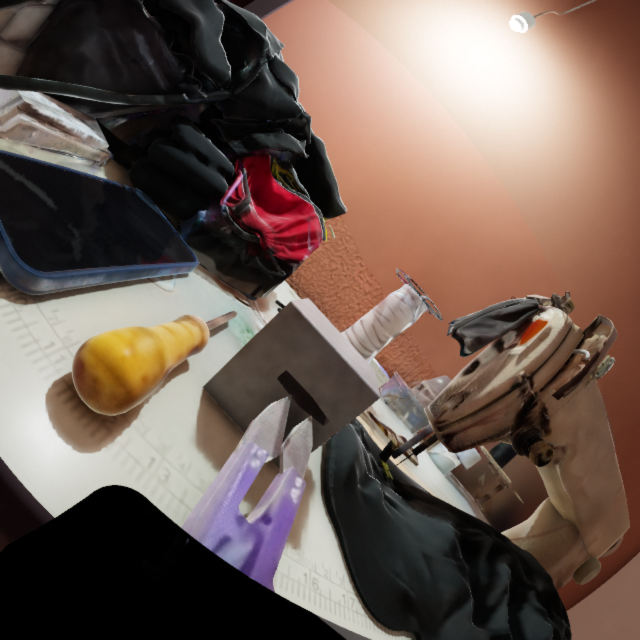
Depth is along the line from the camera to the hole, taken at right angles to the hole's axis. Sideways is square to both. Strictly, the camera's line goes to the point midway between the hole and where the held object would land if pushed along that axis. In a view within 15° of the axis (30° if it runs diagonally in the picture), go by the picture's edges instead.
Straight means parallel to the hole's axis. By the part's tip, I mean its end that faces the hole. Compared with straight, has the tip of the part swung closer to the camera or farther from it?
closer
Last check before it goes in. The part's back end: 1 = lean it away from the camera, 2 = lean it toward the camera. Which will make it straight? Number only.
2
